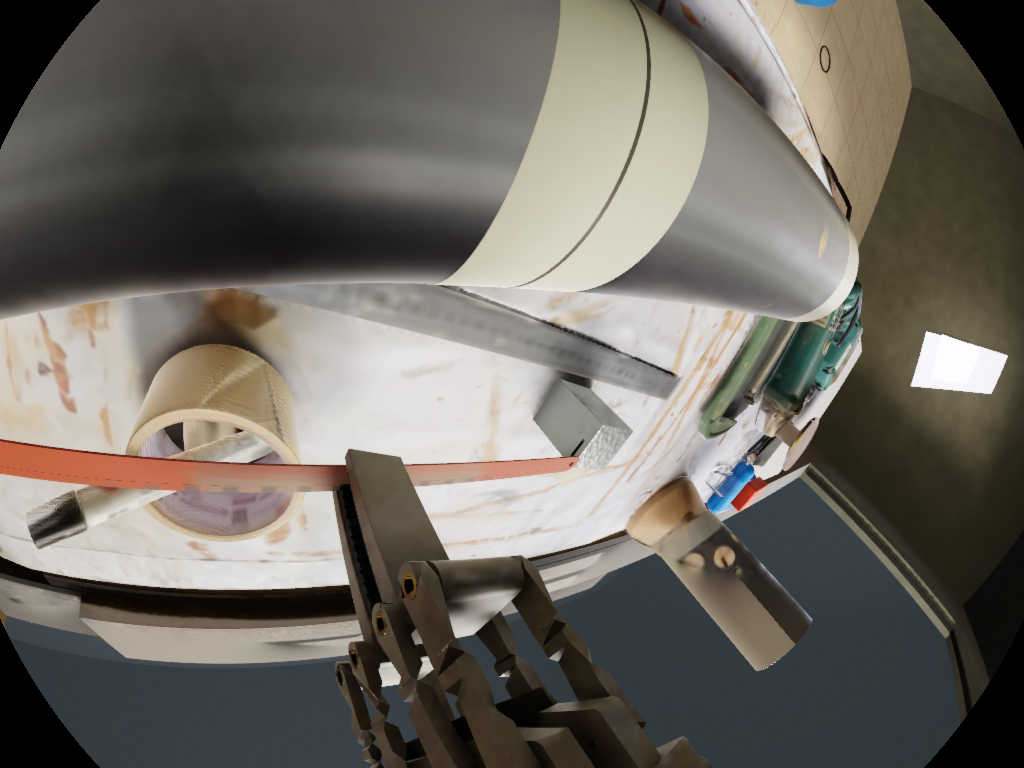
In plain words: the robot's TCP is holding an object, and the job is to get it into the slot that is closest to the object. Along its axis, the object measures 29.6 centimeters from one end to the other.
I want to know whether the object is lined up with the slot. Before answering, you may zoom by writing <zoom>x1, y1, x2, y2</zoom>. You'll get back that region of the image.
<zoom>500, 400, 600, 500</zoom>
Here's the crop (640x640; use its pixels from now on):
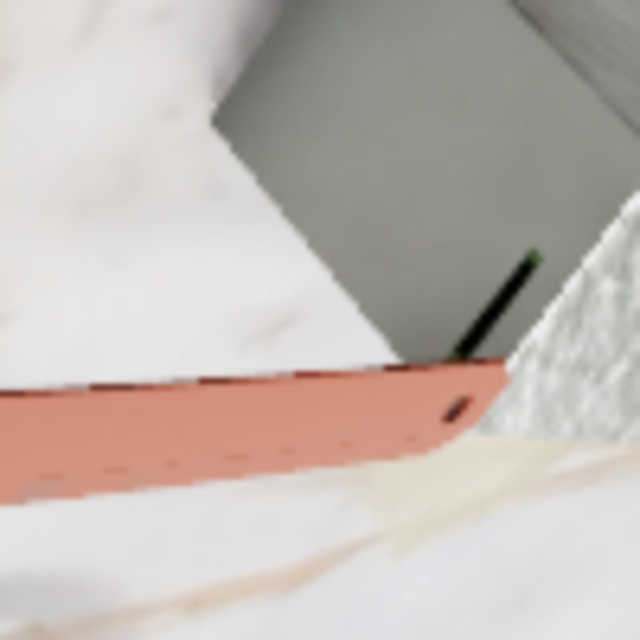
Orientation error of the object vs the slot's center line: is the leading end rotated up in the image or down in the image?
up
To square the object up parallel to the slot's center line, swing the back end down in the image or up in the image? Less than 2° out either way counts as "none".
up
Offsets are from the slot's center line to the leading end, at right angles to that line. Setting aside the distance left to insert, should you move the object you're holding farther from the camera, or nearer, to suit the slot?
Farther
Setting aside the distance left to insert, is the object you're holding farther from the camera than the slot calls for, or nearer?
Nearer
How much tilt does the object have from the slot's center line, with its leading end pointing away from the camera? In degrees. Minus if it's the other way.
9
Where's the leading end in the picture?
[490, 402]
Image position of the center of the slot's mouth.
[493, 312]
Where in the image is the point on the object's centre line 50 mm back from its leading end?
[195, 431]
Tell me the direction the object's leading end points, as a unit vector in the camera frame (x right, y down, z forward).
[0.63, 0.12, 0.77]
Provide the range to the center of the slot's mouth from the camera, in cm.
25.2 cm
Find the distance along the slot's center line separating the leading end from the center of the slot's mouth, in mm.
0.5 mm
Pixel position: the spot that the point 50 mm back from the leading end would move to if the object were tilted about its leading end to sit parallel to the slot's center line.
[133, 369]
